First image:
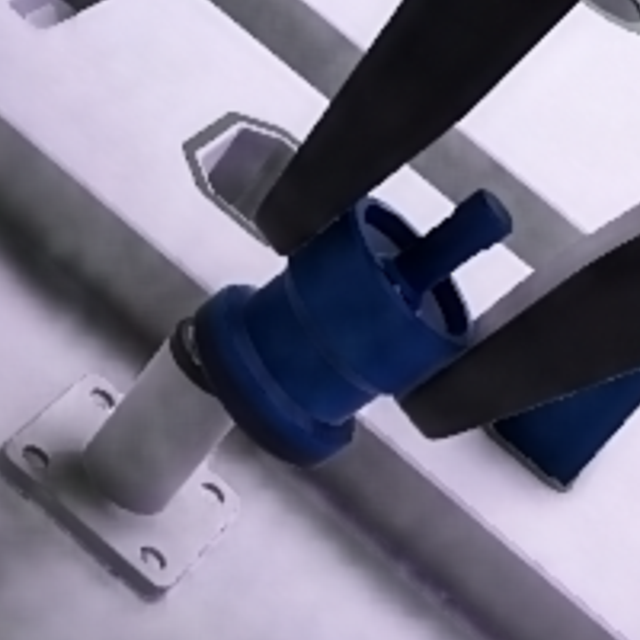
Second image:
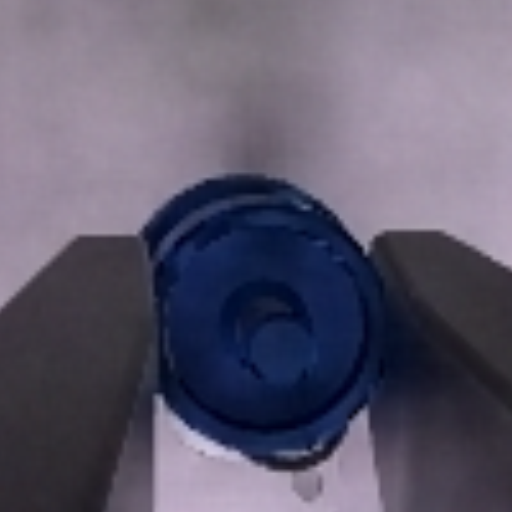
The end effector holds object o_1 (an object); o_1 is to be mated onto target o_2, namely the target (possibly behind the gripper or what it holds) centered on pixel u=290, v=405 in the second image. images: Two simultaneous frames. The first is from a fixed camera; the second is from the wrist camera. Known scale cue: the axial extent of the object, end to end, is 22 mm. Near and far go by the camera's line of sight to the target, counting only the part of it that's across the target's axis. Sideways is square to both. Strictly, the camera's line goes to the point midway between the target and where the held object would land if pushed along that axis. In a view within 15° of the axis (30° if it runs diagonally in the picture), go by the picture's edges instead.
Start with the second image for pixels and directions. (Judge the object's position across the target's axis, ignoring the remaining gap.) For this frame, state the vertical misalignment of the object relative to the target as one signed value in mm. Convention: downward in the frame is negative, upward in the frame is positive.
+7 mm
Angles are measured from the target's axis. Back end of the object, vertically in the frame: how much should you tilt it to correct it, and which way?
9°, up
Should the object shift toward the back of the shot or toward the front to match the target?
Toward the back
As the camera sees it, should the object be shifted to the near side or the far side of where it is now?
the far side
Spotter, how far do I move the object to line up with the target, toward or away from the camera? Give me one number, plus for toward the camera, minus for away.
-5 mm
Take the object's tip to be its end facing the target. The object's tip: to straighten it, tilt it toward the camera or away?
Toward, by 12°.
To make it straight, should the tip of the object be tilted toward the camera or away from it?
The tip should be tilted 12° toward the camera.
